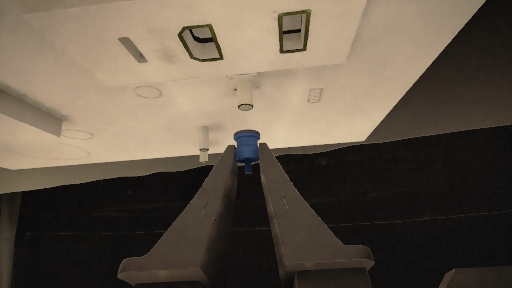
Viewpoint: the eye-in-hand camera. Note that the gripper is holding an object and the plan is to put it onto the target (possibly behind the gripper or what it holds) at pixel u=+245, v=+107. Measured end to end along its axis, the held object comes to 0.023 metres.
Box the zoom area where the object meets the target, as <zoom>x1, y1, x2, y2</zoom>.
<zoom>190, 90, 300, 200</zoom>
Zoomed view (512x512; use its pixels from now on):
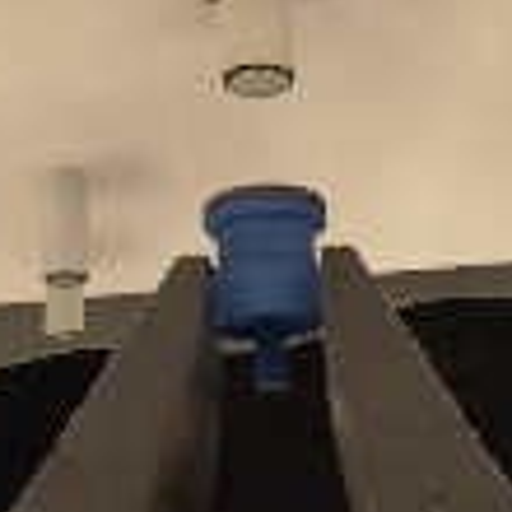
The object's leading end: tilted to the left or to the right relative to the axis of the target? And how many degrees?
0°
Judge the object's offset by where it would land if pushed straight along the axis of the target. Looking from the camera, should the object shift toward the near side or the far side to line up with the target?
Near side
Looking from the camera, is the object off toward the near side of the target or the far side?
Far side
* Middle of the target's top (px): (259, 83)
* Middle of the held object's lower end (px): (264, 203)
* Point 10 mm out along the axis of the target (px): (263, 163)
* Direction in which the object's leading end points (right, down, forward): [-0.05, -0.95, 0.31]
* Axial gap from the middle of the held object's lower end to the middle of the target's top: 12.2 mm
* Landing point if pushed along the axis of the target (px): (259, 108)
